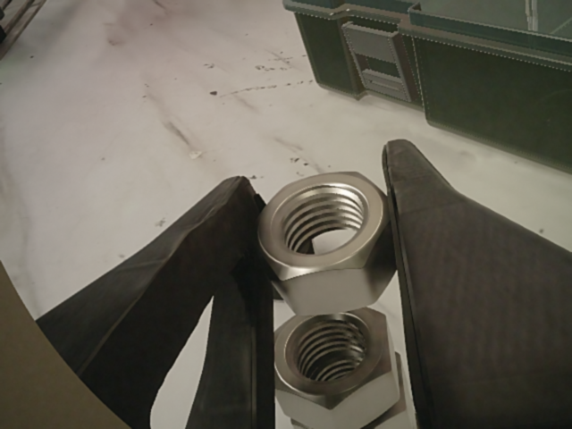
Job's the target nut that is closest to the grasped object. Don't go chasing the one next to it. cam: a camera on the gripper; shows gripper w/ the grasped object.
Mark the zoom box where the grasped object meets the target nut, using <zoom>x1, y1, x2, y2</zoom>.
<zoom>210, 149, 490, 429</zoom>
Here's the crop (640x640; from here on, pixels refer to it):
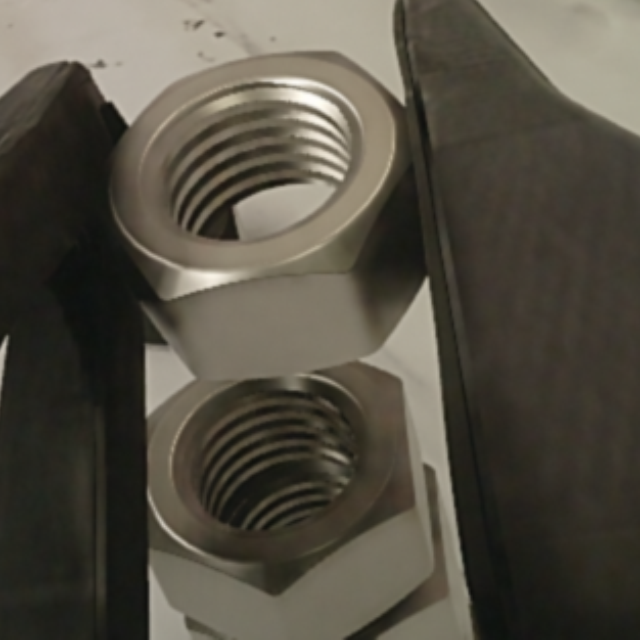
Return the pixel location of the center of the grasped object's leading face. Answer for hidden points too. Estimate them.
(286, 259)
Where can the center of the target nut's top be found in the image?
(266, 446)
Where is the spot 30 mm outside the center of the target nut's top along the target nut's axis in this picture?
(169, 189)
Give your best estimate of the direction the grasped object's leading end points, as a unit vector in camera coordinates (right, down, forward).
[0.28, 0.69, 0.67]
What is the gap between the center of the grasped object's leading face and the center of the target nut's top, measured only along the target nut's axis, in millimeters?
16.3 mm
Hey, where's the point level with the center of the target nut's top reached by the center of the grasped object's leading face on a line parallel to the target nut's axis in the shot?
(329, 391)
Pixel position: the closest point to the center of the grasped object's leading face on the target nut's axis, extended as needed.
(217, 316)
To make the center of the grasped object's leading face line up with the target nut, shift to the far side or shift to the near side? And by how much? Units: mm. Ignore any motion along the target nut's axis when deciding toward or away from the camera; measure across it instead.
Near side, 3.5 mm
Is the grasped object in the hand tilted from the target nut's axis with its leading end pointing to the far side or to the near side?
Far side
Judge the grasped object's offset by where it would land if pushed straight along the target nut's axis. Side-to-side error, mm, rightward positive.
6.6 mm
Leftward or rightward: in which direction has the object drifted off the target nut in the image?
Rightward
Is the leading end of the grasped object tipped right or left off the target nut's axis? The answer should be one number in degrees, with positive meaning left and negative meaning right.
-1
